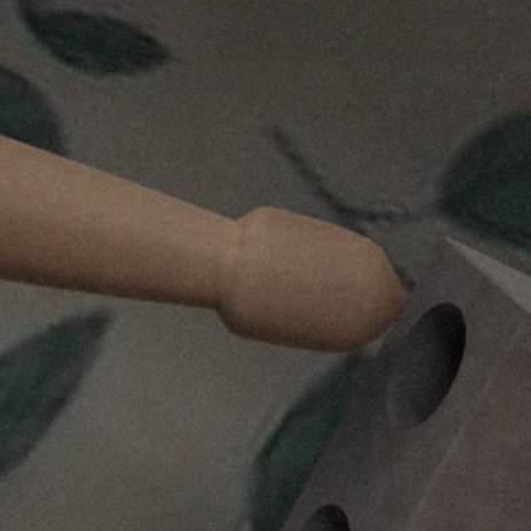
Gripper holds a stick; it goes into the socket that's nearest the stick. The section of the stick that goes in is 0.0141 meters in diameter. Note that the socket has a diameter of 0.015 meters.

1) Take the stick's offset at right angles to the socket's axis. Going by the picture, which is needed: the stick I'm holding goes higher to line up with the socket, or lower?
lower
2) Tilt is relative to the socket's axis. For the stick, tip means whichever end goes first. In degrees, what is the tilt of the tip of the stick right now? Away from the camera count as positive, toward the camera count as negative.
-13°
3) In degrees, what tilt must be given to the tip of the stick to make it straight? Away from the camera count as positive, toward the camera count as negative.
+13°
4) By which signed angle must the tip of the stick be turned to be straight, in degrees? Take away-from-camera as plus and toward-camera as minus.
+13°
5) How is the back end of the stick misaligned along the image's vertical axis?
Tilted down
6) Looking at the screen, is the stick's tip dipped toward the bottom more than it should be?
No
